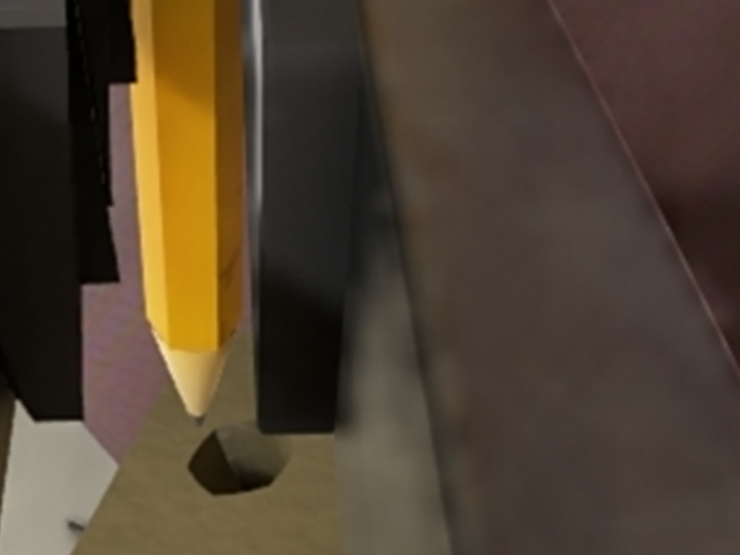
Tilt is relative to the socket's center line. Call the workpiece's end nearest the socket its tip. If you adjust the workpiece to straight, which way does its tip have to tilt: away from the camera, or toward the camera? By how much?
Toward the camera, 17.2 degrees
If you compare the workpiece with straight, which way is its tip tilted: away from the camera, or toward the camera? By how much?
Away from the camera, 17.2 degrees
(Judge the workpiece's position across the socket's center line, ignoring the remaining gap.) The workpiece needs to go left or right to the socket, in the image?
Right
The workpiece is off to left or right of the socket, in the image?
Left
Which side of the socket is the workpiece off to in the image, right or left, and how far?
Left, 2.5 mm
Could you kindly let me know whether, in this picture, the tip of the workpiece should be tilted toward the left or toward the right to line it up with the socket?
The tip should be tilted toward the right.
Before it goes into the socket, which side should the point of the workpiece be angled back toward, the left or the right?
It should be angled back toward the right.
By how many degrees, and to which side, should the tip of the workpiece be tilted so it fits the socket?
11.4° to the right
